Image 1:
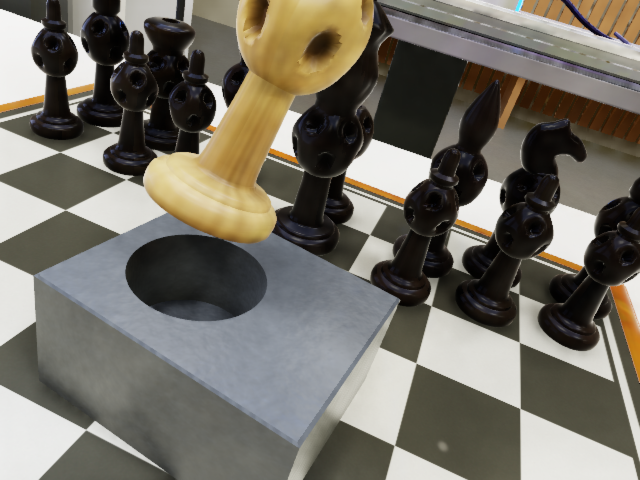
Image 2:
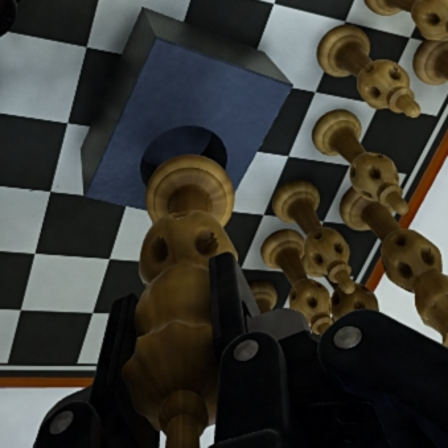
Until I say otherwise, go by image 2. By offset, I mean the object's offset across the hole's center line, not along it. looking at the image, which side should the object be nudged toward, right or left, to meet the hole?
right
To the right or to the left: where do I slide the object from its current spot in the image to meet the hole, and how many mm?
To the right, 2.0 mm
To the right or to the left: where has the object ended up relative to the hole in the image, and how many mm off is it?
To the left, 2.0 mm
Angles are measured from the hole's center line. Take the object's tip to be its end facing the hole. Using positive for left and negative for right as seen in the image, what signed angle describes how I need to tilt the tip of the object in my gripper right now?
8.1°
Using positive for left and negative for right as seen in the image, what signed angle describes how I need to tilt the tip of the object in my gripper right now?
8.1°
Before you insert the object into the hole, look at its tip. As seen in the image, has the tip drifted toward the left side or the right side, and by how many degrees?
The right side, 8.1 degrees
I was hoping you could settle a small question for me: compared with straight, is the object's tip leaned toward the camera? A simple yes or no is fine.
No
